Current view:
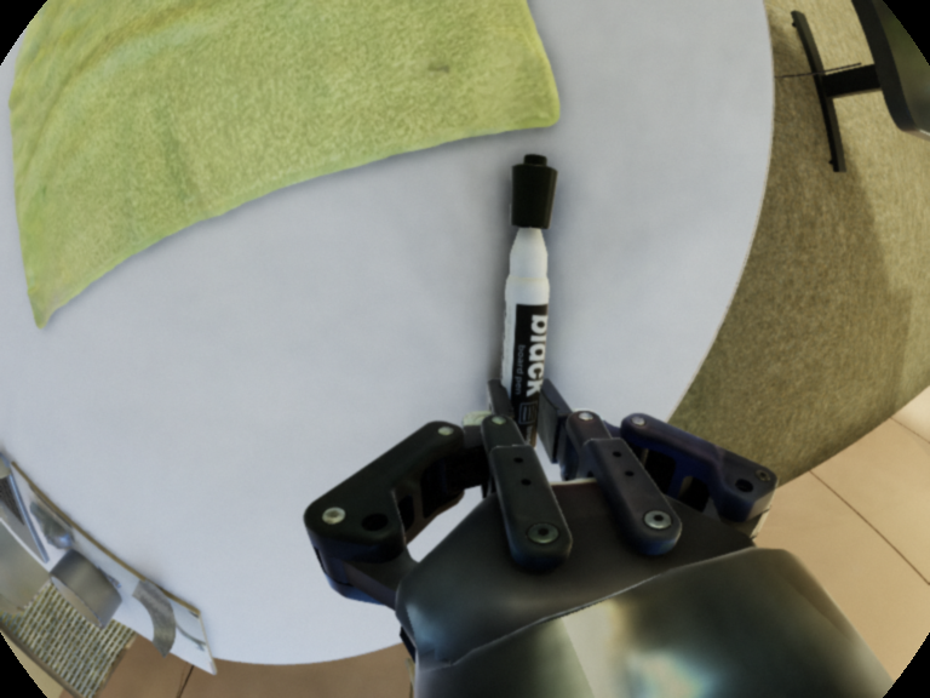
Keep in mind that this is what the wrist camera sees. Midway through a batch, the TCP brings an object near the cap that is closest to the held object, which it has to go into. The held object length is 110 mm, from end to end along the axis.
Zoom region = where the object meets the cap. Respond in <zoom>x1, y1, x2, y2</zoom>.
<zoom>460, 200, 600, 340</zoom>
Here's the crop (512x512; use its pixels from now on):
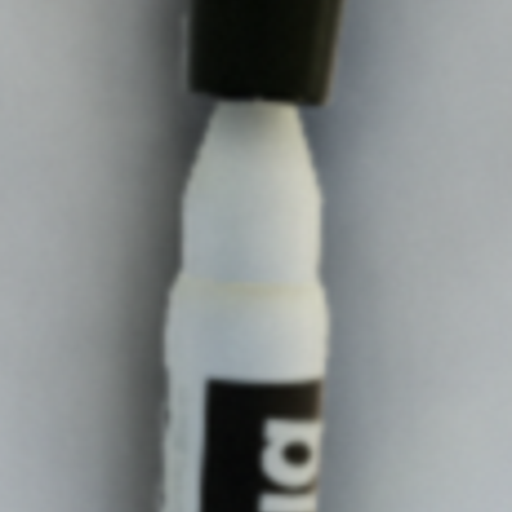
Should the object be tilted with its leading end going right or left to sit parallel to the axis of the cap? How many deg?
Right, 3°
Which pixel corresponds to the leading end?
(256, 103)
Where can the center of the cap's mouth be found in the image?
(256, 95)
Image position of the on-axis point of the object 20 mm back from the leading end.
(248, 289)
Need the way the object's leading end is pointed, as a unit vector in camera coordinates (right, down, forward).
[0.02, -0.95, -0.30]
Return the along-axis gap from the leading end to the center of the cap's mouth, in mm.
0.8 mm
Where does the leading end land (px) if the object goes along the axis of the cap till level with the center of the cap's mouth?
(257, 95)
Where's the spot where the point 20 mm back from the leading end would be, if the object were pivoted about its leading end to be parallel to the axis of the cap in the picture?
(238, 288)
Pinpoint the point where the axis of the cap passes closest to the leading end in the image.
(255, 103)
